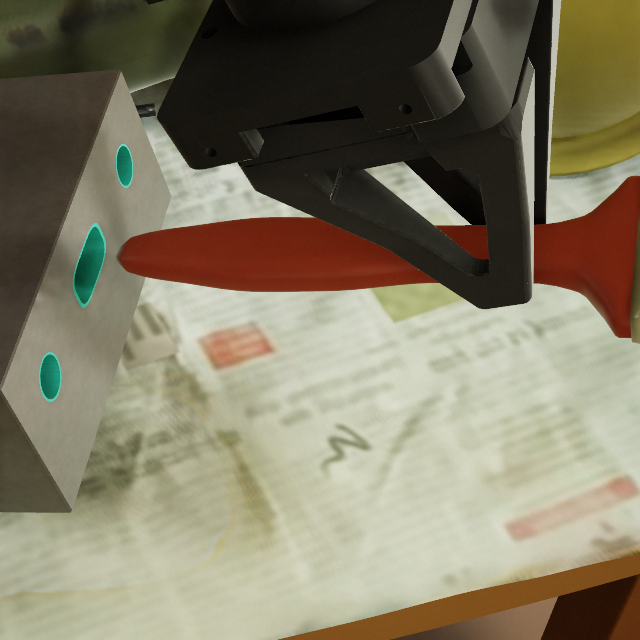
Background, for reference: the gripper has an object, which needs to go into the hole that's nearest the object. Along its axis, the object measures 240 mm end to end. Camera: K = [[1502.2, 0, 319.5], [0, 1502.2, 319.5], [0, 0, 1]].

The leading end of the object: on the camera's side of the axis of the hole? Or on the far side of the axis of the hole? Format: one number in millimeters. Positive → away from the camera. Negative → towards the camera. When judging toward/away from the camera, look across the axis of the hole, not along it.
2.5
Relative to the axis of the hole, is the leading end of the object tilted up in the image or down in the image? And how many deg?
2° up
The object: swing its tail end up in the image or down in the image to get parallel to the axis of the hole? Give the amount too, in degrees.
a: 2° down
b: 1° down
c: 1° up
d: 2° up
d
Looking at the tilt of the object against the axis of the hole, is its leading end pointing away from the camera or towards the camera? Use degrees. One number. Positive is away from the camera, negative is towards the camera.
1
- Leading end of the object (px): (119, 254)
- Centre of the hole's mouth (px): (89, 264)
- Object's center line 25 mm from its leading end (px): (204, 254)
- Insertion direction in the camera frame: [-0.96, 0.03, 0.27]
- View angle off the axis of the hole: 66°
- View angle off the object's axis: 66°
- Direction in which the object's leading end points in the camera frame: [-0.96, -0.01, 0.29]
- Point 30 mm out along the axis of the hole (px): (192, 260)
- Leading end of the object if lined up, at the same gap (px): (116, 263)
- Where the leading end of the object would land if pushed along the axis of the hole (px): (93, 255)
